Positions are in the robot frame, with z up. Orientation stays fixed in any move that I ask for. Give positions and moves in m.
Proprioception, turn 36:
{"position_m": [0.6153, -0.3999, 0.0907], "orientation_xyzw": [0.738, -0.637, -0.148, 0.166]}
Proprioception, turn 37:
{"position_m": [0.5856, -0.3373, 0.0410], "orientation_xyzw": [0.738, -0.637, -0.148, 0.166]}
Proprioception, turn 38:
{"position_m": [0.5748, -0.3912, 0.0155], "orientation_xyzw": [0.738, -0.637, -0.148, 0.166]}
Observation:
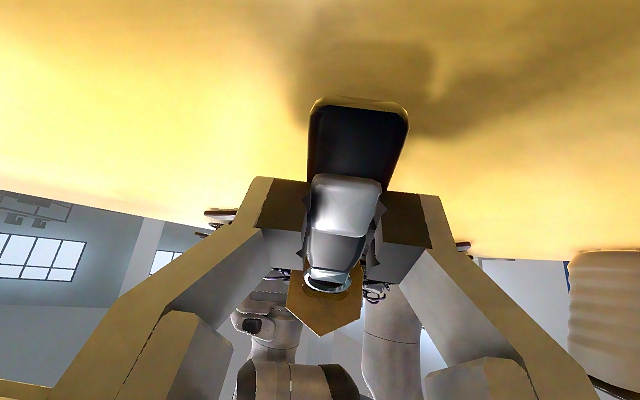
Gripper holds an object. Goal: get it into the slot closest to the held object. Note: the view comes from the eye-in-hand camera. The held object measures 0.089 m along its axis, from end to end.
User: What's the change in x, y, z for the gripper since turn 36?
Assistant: [-0.0405, 0.0087, -0.0752]
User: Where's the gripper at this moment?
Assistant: [0.5748, -0.3912, 0.0155]
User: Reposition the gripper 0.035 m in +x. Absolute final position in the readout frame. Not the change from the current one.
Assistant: [0.6098, -0.3912, 0.0155]
